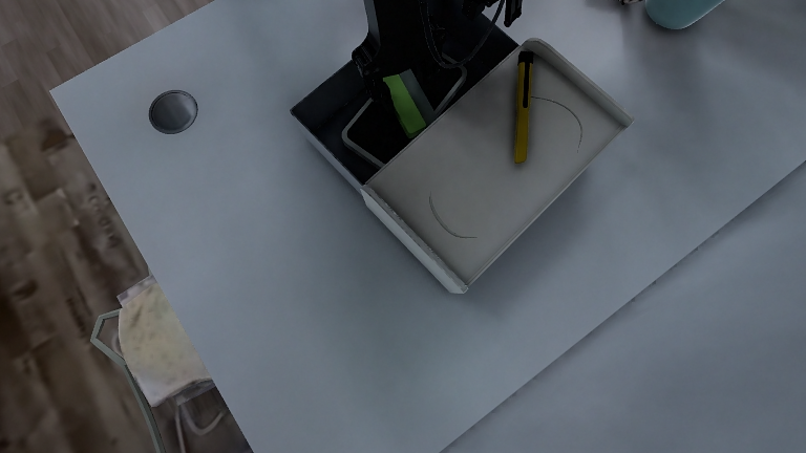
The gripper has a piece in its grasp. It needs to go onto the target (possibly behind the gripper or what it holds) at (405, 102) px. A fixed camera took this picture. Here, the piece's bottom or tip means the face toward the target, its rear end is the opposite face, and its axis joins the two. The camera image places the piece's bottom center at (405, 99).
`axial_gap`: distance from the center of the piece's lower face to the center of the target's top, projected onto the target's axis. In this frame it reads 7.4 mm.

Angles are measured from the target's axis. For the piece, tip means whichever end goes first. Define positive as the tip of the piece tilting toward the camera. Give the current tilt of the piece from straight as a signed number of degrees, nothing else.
-5
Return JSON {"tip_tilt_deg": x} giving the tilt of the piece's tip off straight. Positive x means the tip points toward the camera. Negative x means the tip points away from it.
{"tip_tilt_deg": -5}
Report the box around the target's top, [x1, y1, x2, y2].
[336, 37, 471, 174]
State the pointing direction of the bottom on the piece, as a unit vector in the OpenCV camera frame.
[-0.05, 0.10, 0.99]
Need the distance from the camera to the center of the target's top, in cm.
41.5 cm
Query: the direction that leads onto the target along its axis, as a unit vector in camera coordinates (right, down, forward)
[-0.01, 0.19, 0.98]
